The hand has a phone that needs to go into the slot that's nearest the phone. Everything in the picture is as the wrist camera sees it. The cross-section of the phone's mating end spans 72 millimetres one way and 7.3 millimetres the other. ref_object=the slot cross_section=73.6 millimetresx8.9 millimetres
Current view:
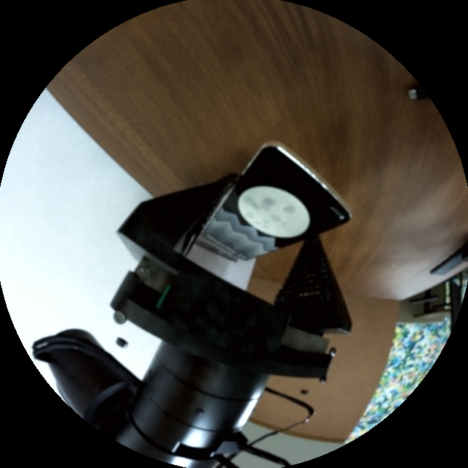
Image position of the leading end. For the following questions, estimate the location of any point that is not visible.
(224, 246)
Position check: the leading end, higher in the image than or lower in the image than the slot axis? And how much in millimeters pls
Higher, 1.2 mm
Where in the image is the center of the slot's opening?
(216, 251)
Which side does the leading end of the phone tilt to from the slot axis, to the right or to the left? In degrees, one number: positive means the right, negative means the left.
-1.8
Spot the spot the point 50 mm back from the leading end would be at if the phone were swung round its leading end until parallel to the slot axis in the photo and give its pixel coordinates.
(237, 238)
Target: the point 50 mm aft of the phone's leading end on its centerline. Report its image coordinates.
(238, 236)
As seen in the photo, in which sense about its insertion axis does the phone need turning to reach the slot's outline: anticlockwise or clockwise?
anticlockwise
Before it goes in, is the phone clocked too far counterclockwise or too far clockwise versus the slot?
clockwise
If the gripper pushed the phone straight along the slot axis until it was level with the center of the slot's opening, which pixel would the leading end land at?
(218, 250)
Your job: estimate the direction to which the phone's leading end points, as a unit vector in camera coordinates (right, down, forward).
[-0.37, 0.29, 0.88]
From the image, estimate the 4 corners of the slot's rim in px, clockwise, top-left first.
(196, 238), (238, 257), (236, 262), (193, 243)
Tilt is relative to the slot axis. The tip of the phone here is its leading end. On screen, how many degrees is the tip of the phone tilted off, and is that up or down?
2.1°, down
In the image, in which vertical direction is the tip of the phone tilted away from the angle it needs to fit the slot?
Down
